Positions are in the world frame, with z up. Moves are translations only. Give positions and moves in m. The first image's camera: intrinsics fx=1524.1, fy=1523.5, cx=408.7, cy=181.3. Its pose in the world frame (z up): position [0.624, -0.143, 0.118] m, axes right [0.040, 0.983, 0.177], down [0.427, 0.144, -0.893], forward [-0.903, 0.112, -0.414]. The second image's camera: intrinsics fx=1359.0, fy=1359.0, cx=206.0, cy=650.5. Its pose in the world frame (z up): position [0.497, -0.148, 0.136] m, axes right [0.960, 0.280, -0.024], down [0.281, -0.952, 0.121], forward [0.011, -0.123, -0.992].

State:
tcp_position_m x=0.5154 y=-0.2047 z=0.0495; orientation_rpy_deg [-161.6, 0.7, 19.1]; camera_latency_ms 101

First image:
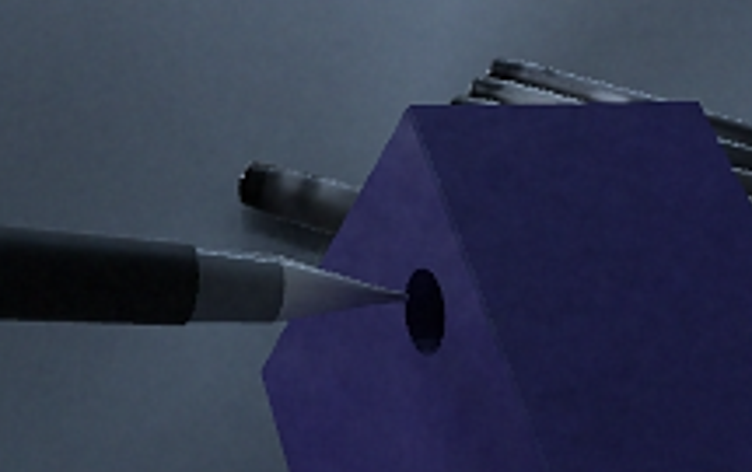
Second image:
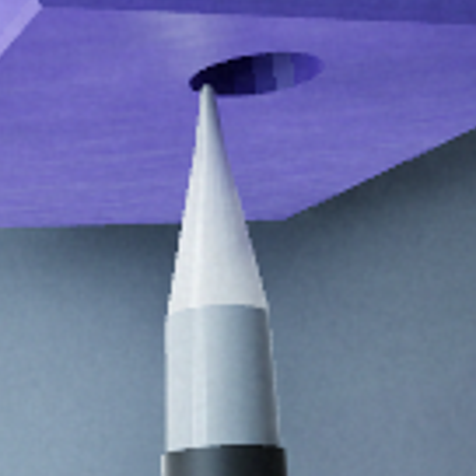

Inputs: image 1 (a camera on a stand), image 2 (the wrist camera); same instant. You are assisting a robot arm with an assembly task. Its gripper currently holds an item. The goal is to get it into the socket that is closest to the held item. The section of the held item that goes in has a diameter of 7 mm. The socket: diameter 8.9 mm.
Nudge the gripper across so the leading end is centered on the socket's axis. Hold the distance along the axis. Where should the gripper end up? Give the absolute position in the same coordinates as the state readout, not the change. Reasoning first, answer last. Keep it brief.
Now at x=0.5154 y=-0.2047 z=0.0495
Move by x=0.0030 y=0.0013 z=0.0002
x: 0.5154 + 0.0030 = 0.5184
y: -0.2047 + 0.0013 = -0.2034
z: 0.0495 + 0.0002 = 0.0497
=> x=0.5184 y=-0.2034 z=0.0497

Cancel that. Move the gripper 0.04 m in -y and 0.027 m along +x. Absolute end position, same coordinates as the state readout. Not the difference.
x=0.5424 y=-0.2447 z=0.0495
